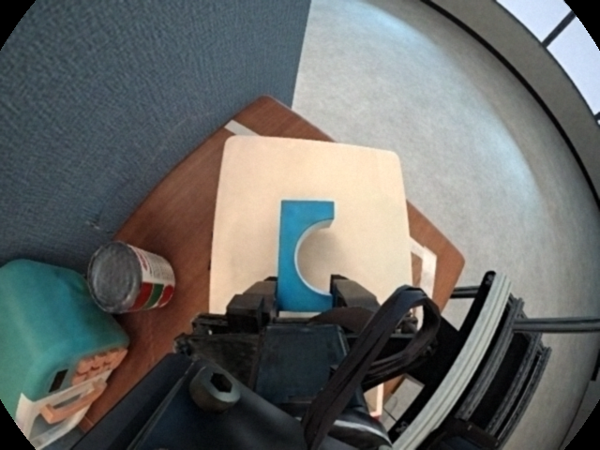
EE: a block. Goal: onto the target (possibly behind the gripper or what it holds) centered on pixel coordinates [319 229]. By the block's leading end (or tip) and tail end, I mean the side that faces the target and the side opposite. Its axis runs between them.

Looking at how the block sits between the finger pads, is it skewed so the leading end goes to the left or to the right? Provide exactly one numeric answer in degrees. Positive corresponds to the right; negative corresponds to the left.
0.4

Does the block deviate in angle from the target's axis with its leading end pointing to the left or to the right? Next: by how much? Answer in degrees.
Right, 9.7°

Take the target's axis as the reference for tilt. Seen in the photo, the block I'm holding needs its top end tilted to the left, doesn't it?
No

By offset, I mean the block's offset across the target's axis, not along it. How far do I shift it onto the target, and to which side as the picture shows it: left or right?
11 mm to the right

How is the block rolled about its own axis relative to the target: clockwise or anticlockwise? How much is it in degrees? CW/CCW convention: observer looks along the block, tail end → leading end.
Clockwise, 0.8°

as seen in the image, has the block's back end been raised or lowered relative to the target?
it's been lowered.

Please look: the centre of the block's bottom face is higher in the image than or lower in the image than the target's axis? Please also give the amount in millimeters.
Lower, 22 mm

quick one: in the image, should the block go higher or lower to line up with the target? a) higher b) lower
a

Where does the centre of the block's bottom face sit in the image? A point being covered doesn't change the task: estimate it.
(306, 258)

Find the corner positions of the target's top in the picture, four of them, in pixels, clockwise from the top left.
(226, 134), (398, 152), (413, 327), (207, 333)

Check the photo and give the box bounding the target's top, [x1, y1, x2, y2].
[207, 134, 413, 333]

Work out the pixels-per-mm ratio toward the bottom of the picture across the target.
1.4

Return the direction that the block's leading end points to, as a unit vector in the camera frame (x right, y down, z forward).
[0.03, 0.19, 0.98]

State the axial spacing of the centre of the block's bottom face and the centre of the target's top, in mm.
12 mm

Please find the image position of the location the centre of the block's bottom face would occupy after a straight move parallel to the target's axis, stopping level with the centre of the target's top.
(303, 260)

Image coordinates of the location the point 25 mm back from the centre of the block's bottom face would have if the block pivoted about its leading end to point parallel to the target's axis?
(314, 252)

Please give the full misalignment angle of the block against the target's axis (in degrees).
10.6°
